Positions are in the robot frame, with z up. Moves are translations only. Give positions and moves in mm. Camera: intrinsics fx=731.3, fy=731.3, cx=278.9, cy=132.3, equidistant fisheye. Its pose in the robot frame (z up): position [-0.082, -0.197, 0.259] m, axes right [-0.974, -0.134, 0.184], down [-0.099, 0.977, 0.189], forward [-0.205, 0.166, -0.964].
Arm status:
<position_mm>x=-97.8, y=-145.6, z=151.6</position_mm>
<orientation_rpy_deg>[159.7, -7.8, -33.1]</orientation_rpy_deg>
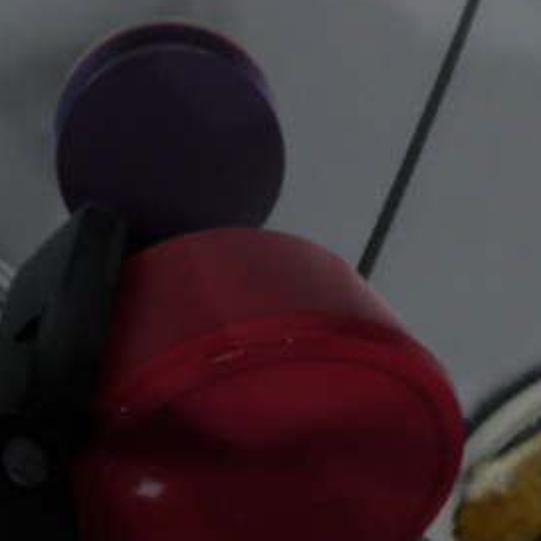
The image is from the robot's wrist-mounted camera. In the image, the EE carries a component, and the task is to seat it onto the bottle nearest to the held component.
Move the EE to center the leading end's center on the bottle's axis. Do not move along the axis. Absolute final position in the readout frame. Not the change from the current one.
x=-89.6, y=-169.5, z=151.6
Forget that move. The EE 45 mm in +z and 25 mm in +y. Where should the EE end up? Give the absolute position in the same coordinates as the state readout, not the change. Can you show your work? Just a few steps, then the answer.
Now at x=-97.8, y=-145.6, z=151.6
Move by x=0.0, y=25.0, z=45.0
x: -97.8 + 0.0 = -97.8
y: -145.6 + 25.0 = -120.6
z: 151.6 + 45.0 = 196.6
Answer: x=-97.8, y=-120.6, z=196.6
